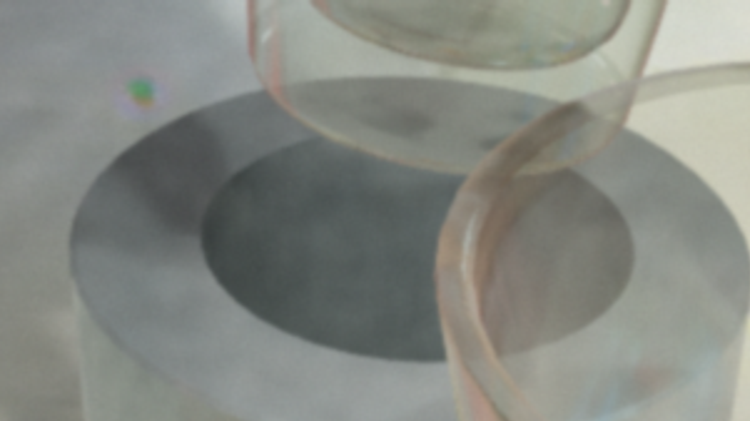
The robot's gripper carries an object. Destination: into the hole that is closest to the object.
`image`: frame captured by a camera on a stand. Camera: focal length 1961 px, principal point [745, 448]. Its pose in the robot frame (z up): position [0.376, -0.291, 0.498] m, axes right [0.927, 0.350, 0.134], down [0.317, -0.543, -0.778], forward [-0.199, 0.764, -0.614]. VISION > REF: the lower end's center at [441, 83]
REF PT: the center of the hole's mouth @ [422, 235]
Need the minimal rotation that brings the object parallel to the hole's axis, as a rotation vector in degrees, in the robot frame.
[4, -5, 0]

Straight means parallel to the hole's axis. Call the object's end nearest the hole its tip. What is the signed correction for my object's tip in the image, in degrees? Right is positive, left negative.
6°

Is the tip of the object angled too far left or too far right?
Too far left

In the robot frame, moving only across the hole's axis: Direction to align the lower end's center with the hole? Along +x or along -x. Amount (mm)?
0.3 mm -x

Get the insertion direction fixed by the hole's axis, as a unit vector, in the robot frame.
[0.00, 0.00, -1.00]

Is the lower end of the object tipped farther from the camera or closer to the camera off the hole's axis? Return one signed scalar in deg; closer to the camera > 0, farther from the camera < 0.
1

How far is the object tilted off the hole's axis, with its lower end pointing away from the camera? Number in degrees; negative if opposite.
-1

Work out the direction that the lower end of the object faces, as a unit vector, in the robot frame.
[-0.08, -0.06, -0.99]

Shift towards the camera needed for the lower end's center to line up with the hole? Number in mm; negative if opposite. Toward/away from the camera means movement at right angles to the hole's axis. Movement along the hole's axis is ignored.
2.0
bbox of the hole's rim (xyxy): [202, 128, 634, 361]
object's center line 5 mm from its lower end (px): [448, 39]
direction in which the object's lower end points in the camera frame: [-0.23, 0.78, 0.58]
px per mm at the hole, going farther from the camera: 5.1
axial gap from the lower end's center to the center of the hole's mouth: 17.0 mm
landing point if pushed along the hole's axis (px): [435, 226]
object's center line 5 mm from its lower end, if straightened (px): [443, 39]
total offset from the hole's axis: 2.4 mm
